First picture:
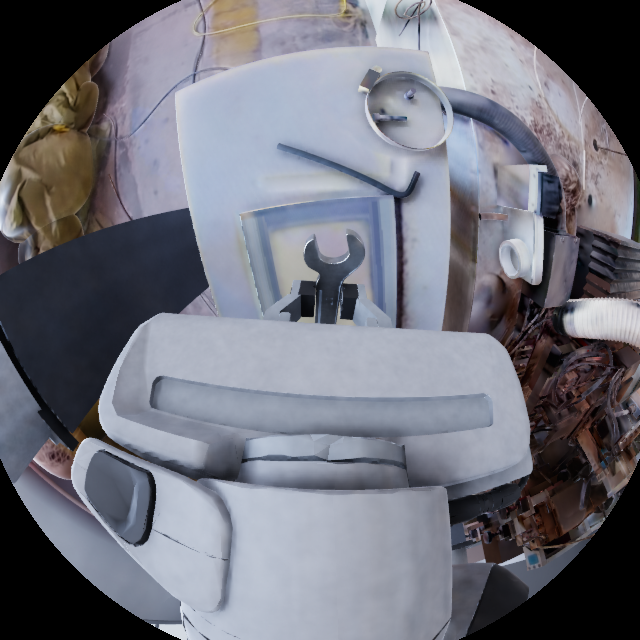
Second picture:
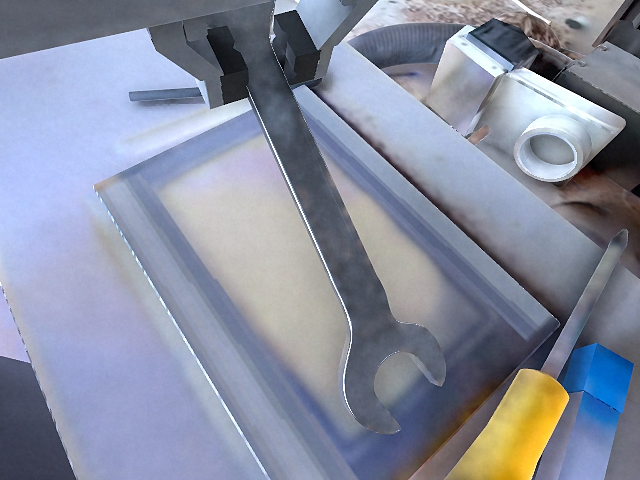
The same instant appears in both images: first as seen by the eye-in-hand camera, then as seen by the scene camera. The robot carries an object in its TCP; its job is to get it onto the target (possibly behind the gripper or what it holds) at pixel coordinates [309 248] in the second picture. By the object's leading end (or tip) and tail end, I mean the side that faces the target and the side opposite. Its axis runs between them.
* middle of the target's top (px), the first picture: [327, 302]
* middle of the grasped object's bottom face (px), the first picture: [323, 328]
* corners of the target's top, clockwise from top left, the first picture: [238, 213], [394, 193], [393, 373], [280, 380]
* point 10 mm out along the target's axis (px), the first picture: [327, 307]
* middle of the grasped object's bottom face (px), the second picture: [304, 185]
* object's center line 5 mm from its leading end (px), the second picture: [307, 180]
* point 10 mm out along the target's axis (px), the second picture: [309, 239]
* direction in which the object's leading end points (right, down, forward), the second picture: [-0.21, 0.17, 0.96]
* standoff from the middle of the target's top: 51.2 mm
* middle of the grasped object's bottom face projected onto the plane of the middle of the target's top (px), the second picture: [305, 247]
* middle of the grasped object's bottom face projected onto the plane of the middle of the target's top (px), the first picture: [325, 301]
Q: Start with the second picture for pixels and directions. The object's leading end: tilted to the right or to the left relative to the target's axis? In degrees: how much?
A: left, 10°
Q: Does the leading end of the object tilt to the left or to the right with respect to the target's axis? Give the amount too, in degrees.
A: left, 10°
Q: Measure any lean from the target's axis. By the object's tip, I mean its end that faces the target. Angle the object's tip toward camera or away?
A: toward
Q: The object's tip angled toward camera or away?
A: away
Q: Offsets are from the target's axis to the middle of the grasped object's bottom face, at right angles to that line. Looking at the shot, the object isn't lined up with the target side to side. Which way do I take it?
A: Right
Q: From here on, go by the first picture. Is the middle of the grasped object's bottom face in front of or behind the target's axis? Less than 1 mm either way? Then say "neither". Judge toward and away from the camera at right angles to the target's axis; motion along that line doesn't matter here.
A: in front
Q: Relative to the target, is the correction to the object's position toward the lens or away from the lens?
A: Away from the lens
